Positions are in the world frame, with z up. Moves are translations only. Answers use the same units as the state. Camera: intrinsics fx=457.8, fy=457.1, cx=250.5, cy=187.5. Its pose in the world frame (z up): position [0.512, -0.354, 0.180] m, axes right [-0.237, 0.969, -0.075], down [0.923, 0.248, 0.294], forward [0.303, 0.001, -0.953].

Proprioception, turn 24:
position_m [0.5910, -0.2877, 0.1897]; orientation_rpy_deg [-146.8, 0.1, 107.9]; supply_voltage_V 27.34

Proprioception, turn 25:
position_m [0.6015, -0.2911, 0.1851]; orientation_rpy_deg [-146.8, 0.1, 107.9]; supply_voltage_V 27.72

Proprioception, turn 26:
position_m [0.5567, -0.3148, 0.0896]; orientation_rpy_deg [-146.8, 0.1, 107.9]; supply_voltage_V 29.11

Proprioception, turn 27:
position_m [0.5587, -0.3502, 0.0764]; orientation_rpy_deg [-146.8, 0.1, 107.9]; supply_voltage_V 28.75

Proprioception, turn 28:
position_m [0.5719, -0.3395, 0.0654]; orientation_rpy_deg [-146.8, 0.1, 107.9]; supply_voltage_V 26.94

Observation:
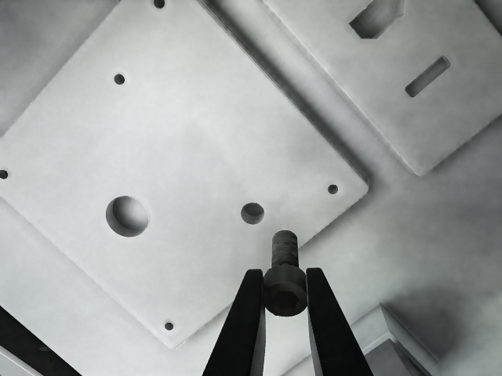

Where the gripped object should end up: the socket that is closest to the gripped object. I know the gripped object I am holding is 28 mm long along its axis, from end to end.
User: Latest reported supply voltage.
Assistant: 26.94 V
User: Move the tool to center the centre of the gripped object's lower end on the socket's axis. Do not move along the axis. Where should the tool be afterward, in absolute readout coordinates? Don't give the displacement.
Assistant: [0.5764, -0.3512, 0.0654]
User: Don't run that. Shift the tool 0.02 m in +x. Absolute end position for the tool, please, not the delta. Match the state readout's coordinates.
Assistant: [0.5919, -0.3395, 0.0654]
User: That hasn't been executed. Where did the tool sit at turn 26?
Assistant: [0.5567, -0.3148, 0.0896]
